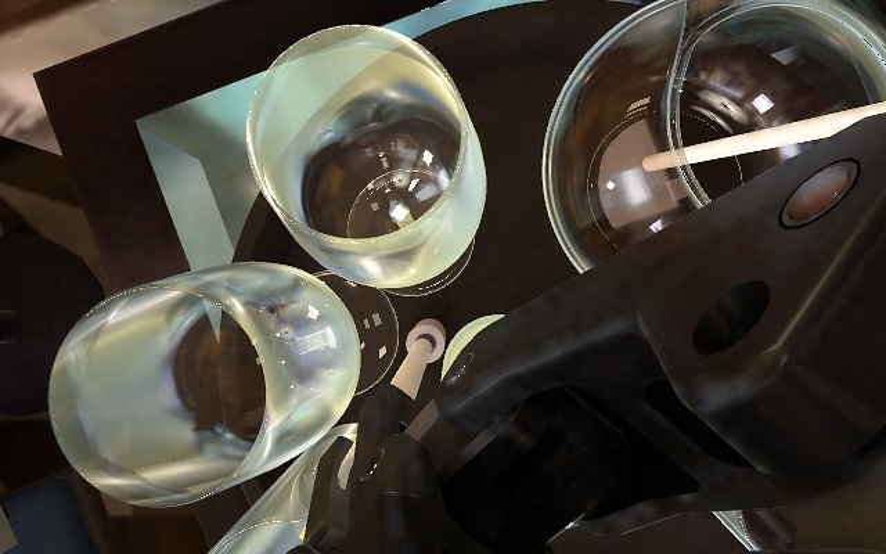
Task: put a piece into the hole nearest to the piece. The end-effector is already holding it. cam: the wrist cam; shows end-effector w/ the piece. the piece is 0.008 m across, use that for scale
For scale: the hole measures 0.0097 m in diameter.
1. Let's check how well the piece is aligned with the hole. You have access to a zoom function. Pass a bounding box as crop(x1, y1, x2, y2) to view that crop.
crop(340, 280, 480, 420)
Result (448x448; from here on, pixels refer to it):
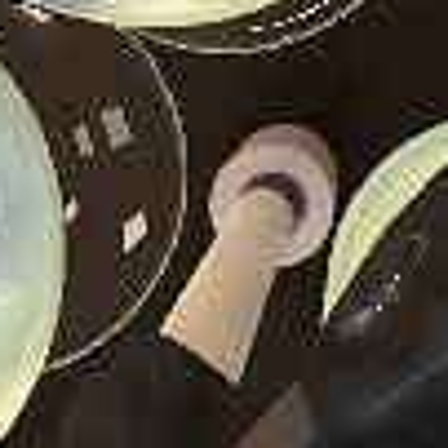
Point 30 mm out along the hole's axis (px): (264, 225)
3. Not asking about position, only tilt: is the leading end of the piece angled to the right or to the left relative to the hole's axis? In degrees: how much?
Right, 0.5 degrees
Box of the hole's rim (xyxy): [237, 171, 307, 240]
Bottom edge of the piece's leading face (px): (263, 246)
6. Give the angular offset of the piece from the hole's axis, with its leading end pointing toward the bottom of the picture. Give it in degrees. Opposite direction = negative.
-0.9
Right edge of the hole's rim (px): (307, 206)
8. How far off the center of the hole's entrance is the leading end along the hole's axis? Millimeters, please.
Hard to tell when looking along the axis: probably 0 to 10 mm. A look from the side would help.
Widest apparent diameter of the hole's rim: 71 px
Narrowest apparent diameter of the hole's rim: 69 px
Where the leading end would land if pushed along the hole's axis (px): (264, 214)
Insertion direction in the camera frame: [0.01, 0.01, 1.00]
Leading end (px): (263, 217)
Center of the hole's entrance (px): (272, 206)
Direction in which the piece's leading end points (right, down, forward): [0.02, -0.01, 1.00]
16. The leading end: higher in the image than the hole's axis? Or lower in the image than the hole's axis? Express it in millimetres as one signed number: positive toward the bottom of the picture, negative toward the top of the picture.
1.2
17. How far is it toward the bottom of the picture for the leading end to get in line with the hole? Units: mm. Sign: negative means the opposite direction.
-1.2
